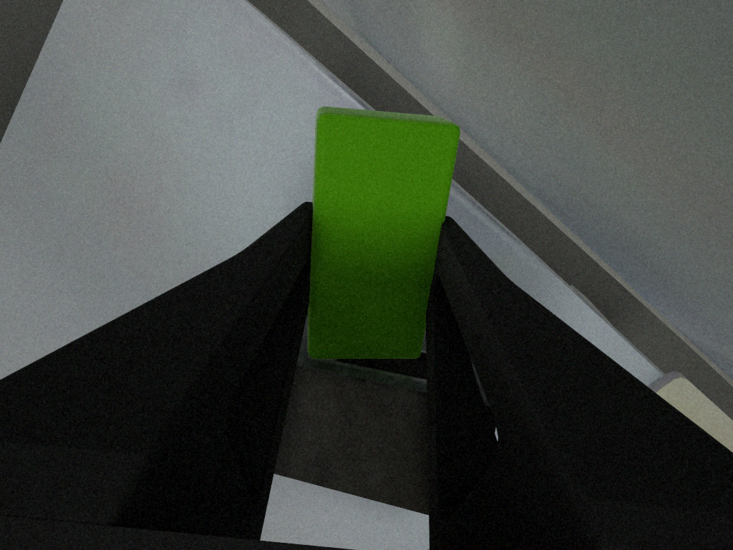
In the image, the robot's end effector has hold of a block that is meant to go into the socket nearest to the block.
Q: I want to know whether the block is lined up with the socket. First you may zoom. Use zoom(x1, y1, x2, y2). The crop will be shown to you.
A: zoom(160, 0, 610, 450)
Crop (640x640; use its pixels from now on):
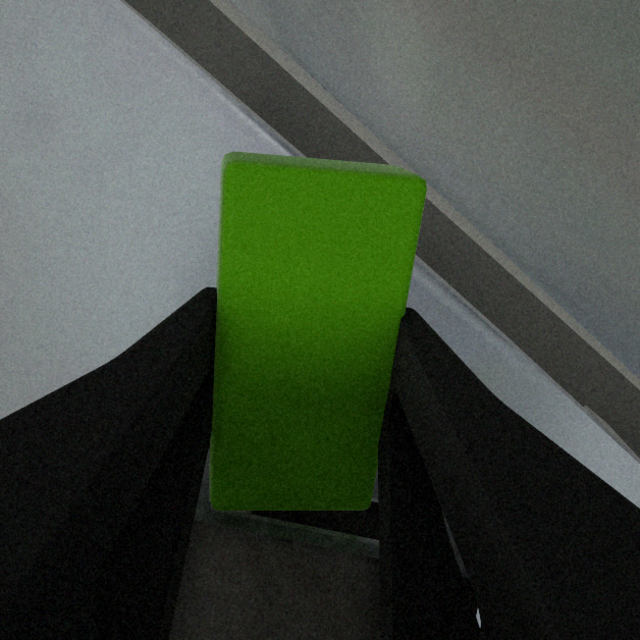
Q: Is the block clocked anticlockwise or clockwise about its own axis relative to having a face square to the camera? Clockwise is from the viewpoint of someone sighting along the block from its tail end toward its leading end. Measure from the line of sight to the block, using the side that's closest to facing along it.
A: Anticlockwise
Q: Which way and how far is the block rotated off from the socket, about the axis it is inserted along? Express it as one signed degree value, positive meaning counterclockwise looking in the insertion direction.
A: +22°
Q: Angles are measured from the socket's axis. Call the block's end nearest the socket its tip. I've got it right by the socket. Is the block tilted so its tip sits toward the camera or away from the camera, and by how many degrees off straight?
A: Tip away from the camera, 11°
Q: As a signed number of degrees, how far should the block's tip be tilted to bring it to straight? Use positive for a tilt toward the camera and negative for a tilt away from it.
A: +11°
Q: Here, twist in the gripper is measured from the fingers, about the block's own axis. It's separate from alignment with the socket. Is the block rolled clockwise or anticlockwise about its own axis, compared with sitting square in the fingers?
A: Anticlockwise
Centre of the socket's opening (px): [316, 507]
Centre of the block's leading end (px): [287, 490]
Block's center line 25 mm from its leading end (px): [300, 368]
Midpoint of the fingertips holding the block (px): [306, 325]
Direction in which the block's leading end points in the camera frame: [-0.09, 0.90, 0.43]
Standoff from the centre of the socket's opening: 2.8 mm
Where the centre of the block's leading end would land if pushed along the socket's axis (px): [286, 504]
